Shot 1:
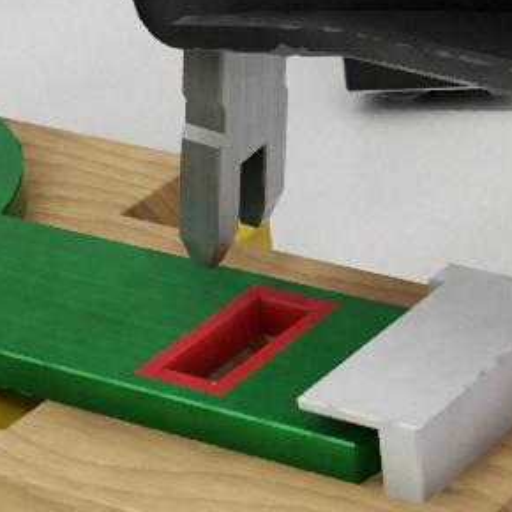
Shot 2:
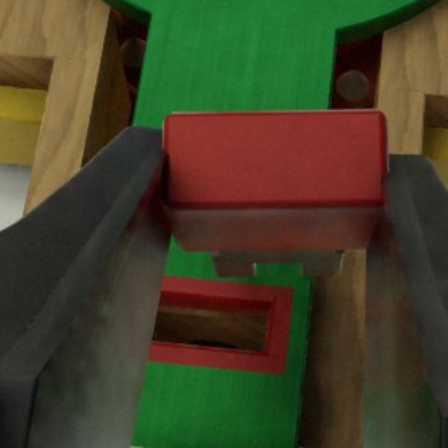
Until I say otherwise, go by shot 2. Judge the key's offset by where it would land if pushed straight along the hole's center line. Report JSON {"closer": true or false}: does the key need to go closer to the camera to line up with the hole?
{"closer": true}

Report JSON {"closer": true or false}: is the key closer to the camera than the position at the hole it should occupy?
{"closer": false}

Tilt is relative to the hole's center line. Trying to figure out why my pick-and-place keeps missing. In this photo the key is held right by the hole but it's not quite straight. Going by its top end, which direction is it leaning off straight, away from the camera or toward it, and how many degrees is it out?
Toward the camera, 9°

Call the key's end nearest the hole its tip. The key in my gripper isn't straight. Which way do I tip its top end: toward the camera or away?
Away from the camera.

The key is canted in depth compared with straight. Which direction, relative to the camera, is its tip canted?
Away from the camera

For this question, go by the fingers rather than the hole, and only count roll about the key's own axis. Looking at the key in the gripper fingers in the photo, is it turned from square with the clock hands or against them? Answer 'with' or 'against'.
against

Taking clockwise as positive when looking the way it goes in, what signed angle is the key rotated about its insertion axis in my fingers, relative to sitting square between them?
-7°

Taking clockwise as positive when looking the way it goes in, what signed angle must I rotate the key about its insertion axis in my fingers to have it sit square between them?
7°

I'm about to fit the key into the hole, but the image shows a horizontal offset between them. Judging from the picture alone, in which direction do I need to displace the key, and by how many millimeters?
Left, 10 mm.

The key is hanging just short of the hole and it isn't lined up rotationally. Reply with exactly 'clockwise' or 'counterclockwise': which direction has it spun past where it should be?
counterclockwise
